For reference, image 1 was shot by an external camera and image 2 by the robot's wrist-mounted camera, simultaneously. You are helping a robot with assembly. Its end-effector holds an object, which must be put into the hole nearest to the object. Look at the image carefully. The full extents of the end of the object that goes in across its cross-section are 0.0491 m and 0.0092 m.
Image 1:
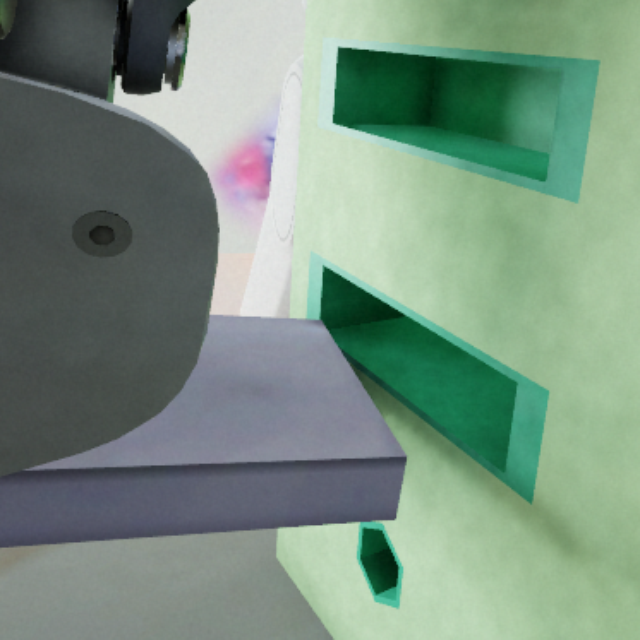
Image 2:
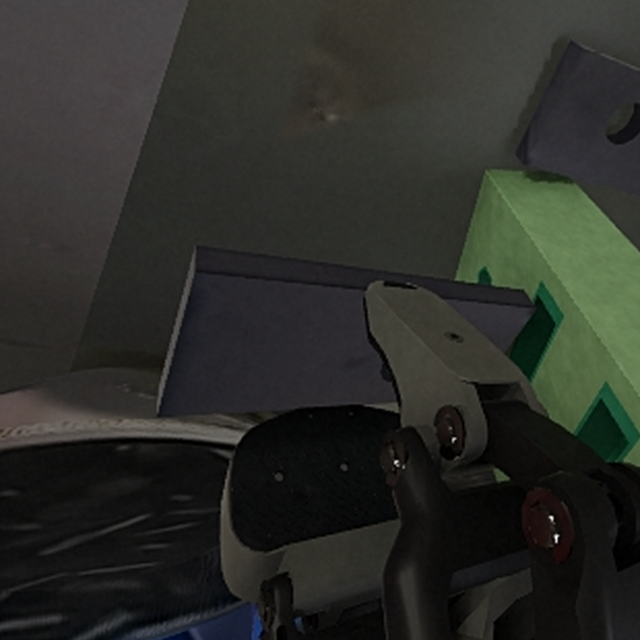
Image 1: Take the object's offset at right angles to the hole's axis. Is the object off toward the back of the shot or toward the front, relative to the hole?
Toward the back
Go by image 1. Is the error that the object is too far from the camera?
Yes
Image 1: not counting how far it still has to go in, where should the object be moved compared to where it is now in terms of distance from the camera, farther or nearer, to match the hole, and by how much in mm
nearer, 4.3 mm
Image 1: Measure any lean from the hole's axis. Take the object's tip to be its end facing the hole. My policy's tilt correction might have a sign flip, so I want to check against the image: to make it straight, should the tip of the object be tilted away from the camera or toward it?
The tip should be tilted away from the camera.
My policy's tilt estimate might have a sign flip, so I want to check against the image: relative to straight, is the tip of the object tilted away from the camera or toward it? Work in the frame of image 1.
The tip is tilted toward the camera.
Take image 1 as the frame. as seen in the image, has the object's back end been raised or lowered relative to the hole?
it's been raised.
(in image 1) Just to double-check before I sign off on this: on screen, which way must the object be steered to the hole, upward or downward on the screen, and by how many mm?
Upward, 6.0 mm
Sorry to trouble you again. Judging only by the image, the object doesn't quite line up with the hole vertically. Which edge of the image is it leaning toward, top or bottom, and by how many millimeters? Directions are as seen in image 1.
Bottom, 6.0 mm
